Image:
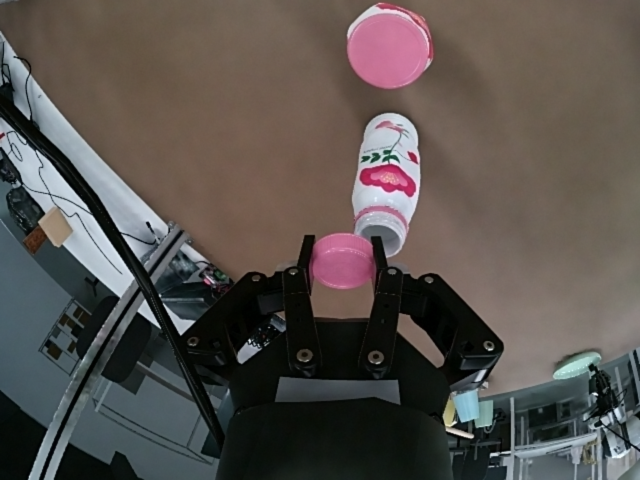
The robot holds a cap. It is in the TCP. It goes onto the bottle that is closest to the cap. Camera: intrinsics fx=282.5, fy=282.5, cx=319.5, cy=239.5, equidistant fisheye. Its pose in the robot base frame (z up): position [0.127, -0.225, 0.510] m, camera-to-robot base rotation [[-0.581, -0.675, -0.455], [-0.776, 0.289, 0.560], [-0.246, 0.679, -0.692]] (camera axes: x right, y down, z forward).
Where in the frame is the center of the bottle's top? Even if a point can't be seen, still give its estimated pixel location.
(378, 241)
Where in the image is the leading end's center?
(343, 256)
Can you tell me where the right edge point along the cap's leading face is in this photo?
(375, 258)
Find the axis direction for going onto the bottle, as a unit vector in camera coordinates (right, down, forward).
[0.25, -0.68, 0.69]
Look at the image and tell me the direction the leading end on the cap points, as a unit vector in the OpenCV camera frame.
[0.06, -0.70, 0.71]
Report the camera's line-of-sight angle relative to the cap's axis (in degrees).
48°
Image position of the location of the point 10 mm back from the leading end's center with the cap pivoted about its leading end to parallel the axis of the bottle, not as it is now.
(340, 268)
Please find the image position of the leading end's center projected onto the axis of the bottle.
(374, 269)
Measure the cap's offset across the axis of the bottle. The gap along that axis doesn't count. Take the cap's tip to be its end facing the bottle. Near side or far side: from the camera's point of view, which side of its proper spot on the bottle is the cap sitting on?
Near side
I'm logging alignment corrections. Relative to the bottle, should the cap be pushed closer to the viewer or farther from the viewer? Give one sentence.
It should be pushed farther from the viewer.
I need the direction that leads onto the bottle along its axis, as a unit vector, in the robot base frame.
[0.00, 0.00, -1.00]
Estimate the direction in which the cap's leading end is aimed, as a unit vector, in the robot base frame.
[0.11, 0.15, -0.98]
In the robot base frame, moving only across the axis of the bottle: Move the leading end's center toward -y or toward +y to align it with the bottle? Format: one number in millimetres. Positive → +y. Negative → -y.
-13
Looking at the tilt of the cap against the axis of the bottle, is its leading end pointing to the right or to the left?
left
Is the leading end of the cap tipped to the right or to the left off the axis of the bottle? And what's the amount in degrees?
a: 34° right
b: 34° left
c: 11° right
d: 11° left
d
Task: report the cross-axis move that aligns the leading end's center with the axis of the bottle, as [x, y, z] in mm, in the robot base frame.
[-18.3, -12.8, 0.0]
